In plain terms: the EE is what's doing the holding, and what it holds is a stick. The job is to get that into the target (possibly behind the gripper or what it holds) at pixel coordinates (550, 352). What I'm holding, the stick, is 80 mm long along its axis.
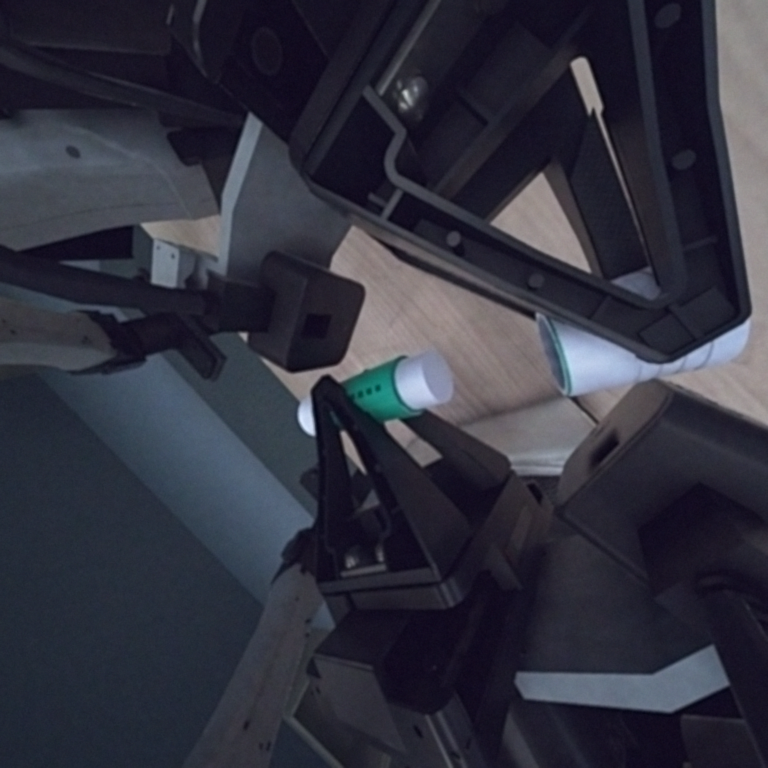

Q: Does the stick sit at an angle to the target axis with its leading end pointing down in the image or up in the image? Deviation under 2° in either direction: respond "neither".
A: neither
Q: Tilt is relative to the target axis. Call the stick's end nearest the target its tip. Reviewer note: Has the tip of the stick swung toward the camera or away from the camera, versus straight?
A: The tip has swung 14.6° toward the camera.
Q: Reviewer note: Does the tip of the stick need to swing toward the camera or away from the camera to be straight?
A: The tip needs to swing 14.6° away from the camera.
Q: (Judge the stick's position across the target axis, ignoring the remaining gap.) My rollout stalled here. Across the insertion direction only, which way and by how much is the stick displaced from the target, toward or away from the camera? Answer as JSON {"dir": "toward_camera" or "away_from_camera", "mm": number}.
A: {"dir": "away_from_camera", "mm": 9}
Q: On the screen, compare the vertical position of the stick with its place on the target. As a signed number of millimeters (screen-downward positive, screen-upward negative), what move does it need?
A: +3 mm
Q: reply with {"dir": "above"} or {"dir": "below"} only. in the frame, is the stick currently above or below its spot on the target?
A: {"dir": "above"}
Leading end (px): (438, 375)
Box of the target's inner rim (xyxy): [537, 314, 565, 390]
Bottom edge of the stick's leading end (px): (447, 401)
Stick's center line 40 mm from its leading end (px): (364, 399)
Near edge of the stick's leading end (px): (424, 379)
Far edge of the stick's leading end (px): (450, 371)
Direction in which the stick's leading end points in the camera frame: [0.72, -0.26, -0.65]
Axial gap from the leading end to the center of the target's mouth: 33 mm
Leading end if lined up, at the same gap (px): (434, 385)
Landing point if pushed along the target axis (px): (542, 343)
